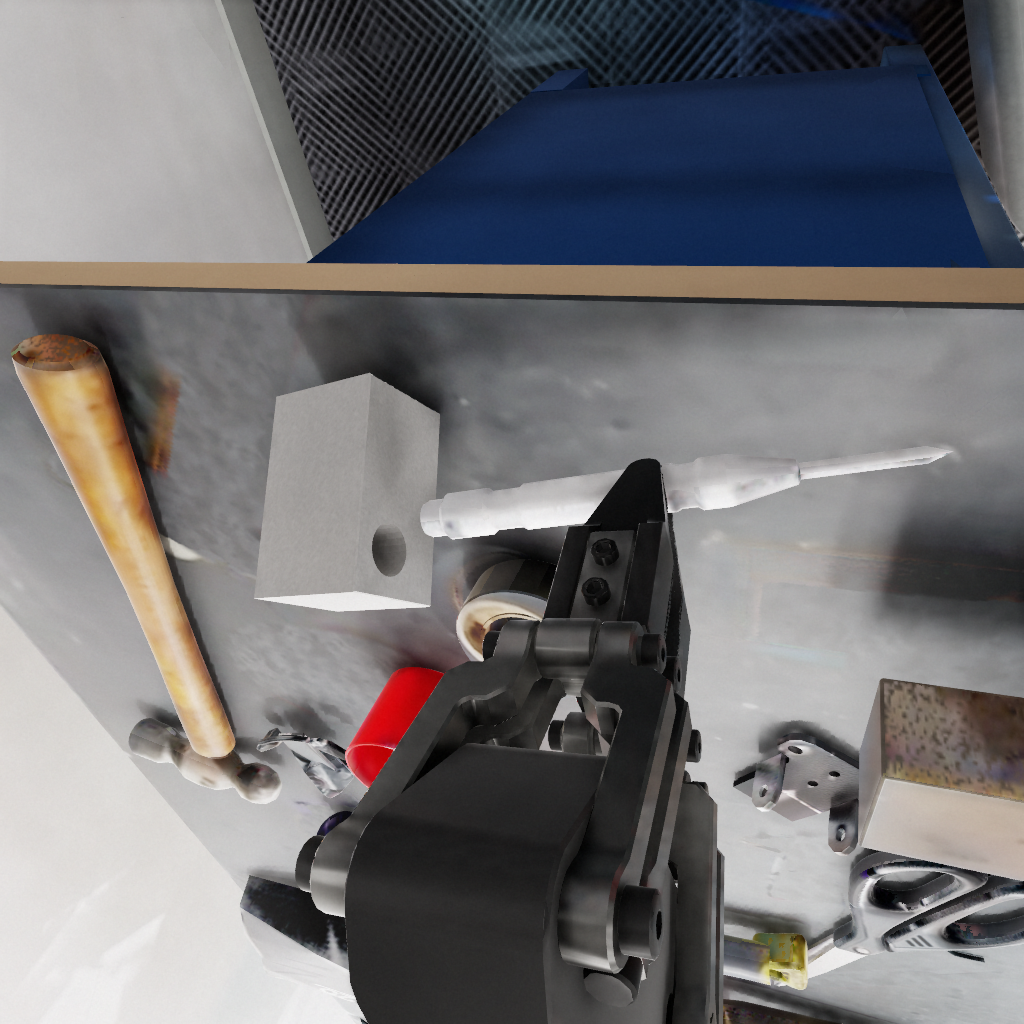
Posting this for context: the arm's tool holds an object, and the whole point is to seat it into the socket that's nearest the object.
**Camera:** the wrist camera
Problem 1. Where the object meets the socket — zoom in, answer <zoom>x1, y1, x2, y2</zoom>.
<zoom>270, 360, 590, 680</zoom>
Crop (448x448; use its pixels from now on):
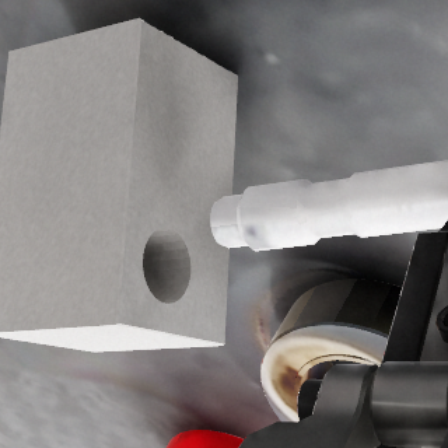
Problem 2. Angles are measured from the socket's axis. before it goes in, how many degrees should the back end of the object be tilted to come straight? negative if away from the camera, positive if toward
+10°
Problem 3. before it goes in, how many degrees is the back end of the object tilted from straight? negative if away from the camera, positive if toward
-10°
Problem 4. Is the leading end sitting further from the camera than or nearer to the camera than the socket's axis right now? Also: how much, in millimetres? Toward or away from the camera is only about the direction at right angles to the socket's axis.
further, 3.0 mm
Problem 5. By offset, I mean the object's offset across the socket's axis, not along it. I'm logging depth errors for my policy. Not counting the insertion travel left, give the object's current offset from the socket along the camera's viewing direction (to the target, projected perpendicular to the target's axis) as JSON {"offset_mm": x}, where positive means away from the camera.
{"offset_mm": 3.0}
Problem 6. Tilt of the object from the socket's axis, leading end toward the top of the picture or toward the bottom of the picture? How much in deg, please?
down, 1°
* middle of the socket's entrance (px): [167, 265]
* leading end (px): [218, 223]
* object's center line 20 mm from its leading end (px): [312, 211]
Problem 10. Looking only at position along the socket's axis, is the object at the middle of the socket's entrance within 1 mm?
no
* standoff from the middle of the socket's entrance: 11.4 mm
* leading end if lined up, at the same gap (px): [213, 260]
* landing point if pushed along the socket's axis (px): [173, 229]
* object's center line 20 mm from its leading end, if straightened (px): [304, 212]
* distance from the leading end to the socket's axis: 7.8 mm
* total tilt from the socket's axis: 10°
